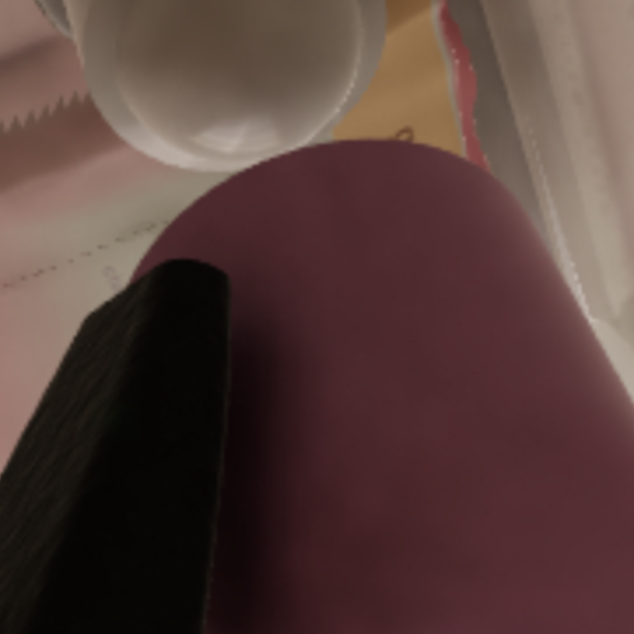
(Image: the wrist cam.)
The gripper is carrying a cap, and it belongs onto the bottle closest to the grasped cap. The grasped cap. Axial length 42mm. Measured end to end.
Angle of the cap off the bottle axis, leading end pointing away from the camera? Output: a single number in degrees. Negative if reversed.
0

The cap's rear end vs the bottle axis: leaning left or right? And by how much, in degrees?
0 deg

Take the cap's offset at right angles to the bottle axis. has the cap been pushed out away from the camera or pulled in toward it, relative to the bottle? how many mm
pushed out away from the camera, 3 mm
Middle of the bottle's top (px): (262, 103)
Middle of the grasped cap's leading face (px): (332, 325)
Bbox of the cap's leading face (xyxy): [111, 136, 542, 488]
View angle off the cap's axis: 42 deg
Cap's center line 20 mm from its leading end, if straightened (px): (398, 492)
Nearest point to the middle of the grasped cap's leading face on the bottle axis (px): (339, 290)
